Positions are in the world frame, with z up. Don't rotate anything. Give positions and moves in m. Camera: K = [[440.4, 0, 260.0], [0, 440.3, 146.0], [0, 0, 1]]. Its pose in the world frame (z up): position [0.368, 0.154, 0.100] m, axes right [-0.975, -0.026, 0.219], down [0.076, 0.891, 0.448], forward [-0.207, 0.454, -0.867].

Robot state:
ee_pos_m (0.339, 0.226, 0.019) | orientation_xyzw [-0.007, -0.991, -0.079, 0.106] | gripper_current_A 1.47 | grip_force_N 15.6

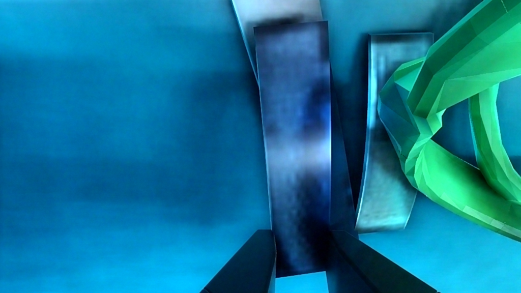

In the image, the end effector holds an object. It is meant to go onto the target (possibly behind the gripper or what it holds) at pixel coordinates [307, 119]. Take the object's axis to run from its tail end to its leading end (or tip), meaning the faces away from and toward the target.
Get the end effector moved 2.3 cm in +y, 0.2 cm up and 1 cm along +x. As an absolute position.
(0.349, 0.249, 0.021)
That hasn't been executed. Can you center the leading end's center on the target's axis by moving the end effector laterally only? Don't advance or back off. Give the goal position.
(0.334, 0.221, 0.019)
